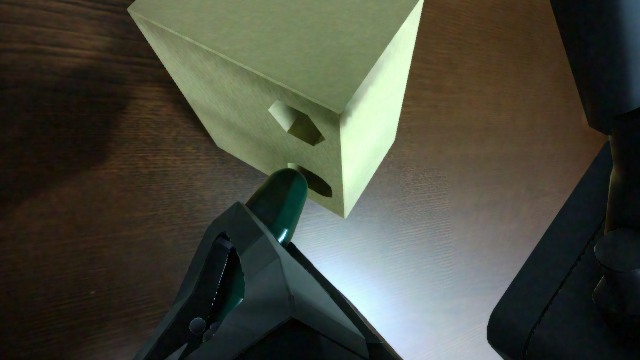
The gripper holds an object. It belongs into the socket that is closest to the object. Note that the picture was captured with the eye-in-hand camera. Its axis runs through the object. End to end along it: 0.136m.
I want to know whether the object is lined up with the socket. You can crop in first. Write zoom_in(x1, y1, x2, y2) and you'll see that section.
zoom_in(110, 50, 420, 360)
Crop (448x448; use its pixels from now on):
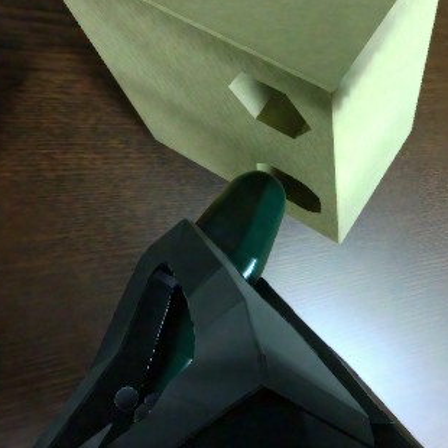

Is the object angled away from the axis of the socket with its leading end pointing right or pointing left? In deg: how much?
5° left

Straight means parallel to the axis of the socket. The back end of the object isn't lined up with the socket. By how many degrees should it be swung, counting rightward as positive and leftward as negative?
-5°

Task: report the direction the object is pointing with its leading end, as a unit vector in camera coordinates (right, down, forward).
[0.44, -0.82, 0.37]

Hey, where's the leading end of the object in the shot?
(269, 176)

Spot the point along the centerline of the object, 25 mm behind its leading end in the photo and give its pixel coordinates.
(221, 260)

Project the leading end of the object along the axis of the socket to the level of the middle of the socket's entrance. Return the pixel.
(275, 168)

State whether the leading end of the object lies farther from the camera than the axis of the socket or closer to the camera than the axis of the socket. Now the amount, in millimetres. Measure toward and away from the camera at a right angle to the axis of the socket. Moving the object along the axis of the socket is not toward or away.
8.2 mm closer

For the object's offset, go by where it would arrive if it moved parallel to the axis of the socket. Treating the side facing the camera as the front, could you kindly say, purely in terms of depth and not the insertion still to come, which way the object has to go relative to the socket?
Toward the back

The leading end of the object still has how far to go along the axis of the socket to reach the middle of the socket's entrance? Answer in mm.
2.9 mm

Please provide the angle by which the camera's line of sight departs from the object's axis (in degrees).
69

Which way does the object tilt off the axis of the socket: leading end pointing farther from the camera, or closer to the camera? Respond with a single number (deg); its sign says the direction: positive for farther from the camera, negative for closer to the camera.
5

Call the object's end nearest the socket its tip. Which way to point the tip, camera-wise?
Toward the camera.
